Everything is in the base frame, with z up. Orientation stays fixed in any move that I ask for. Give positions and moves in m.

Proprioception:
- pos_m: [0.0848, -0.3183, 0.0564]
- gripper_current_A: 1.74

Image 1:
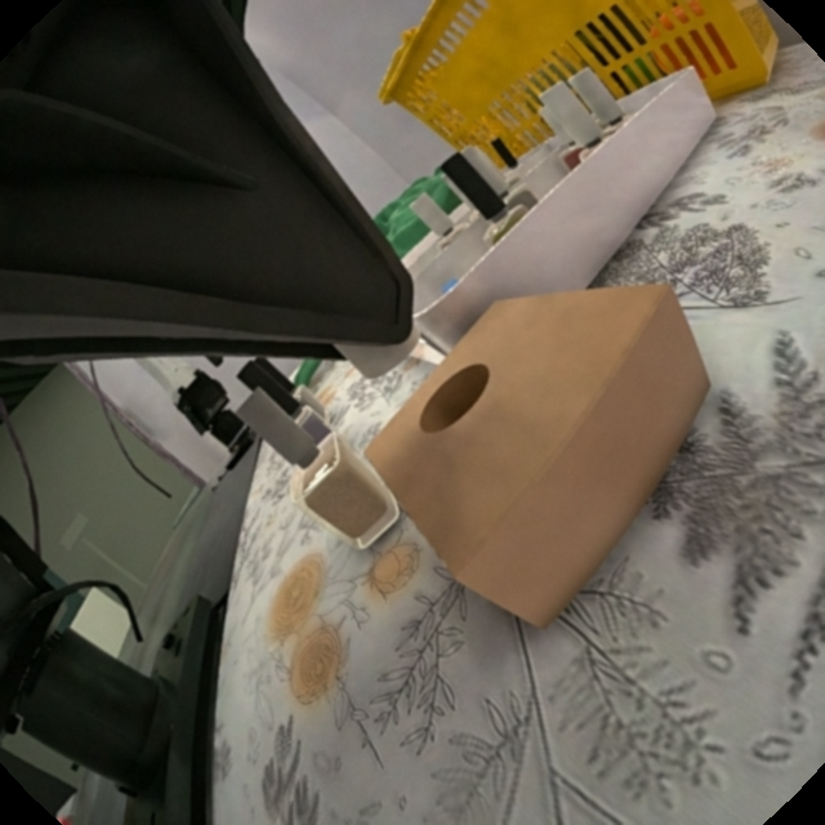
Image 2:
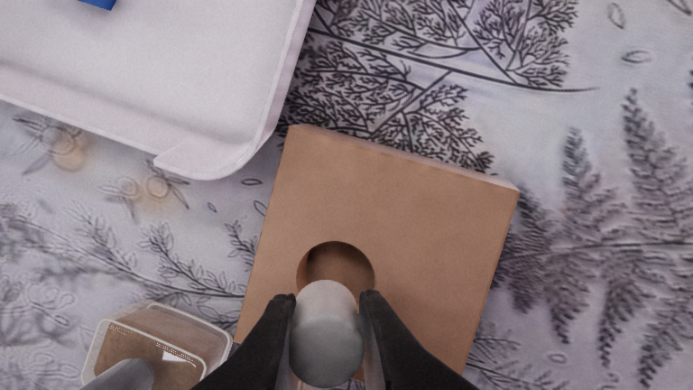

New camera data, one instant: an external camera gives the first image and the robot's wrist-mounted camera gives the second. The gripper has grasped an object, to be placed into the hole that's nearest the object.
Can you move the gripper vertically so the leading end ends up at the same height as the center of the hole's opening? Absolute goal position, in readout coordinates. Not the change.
[0.0848, -0.3183, 0.0392]
